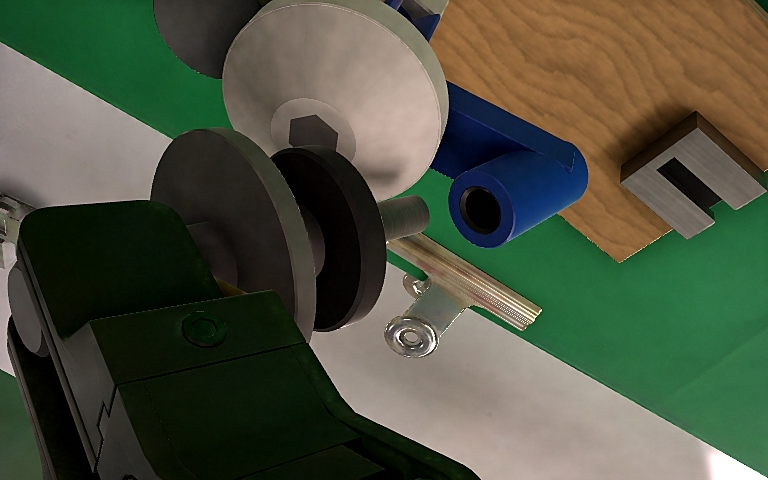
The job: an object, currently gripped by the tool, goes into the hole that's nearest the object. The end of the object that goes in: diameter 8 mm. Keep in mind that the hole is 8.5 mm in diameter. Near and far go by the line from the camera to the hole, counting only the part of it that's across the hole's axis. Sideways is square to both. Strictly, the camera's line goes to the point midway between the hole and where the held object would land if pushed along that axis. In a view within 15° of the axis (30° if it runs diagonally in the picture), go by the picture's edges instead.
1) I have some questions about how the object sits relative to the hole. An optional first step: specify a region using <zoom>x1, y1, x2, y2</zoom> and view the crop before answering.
<zoom>280, 120, 510, 350</zoom>
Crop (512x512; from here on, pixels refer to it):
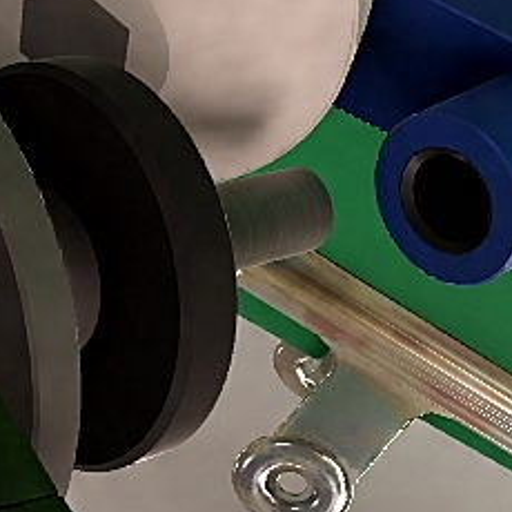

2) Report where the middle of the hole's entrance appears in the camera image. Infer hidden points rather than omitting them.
(445, 200)

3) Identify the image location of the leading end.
(307, 207)

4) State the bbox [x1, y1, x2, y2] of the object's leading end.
[277, 165, 338, 249]

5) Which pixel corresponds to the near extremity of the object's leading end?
(334, 192)

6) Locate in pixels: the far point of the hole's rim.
(413, 216)

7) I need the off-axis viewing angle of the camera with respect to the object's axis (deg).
44.9°

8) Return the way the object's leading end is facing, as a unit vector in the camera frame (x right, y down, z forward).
[0.72, -0.19, 0.67]

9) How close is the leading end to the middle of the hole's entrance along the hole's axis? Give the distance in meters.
0.008 m

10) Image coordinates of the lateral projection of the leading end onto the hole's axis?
(396, 227)

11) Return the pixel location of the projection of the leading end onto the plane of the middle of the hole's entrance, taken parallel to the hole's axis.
(356, 182)

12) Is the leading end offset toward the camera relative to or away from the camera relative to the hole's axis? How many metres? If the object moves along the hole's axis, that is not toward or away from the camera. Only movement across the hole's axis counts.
away, 0.009 m

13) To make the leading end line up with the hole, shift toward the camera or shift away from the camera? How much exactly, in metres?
toward, 0.009 m

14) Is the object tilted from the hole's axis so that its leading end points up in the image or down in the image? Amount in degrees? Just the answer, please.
down, 9.5°

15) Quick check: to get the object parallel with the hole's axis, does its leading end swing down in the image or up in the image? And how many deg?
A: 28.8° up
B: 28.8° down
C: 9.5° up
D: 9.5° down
C

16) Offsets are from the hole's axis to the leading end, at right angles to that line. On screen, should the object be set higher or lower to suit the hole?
lower
